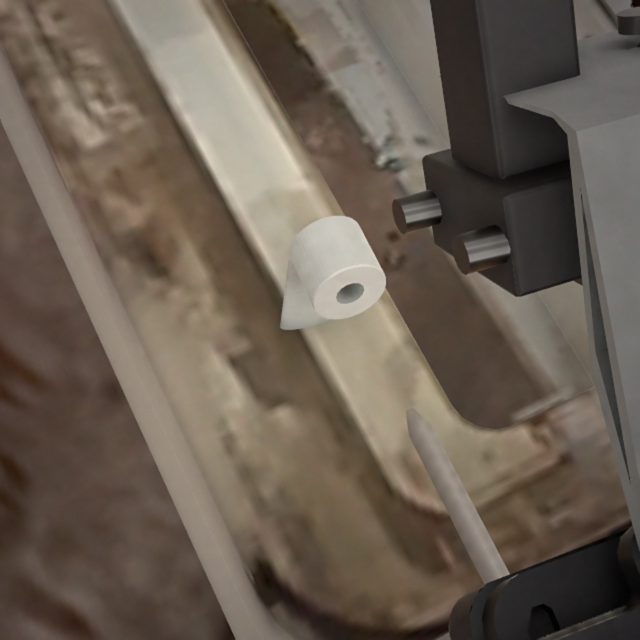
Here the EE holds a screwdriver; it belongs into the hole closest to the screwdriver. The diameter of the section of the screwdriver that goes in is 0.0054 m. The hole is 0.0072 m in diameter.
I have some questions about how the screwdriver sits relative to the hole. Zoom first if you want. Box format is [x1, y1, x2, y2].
[270, 230, 600, 560]
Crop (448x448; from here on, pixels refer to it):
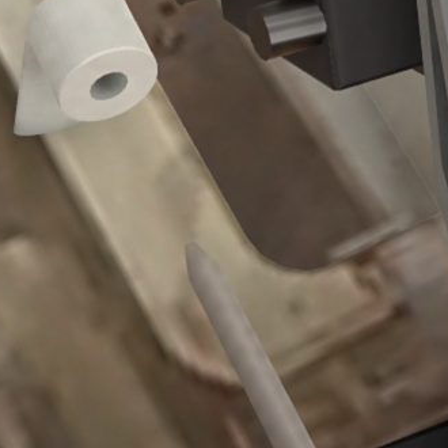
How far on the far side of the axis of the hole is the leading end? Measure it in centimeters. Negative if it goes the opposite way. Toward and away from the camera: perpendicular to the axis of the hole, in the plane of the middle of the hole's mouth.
-0.35
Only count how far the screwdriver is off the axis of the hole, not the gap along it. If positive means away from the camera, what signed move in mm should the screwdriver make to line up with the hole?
+3.5 mm
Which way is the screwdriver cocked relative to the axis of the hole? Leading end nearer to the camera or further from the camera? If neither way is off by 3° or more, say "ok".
ok
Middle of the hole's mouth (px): (108, 86)
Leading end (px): (188, 242)
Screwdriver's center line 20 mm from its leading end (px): (242, 347)
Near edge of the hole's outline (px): (103, 75)
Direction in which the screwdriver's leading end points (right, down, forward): [-0.36, -0.75, 0.55]
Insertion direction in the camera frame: [-0.34, -0.74, 0.57]
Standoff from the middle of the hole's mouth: 3.69 cm
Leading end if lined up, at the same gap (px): (191, 253)
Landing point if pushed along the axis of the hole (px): (105, 74)
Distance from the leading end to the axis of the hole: 0.35 cm
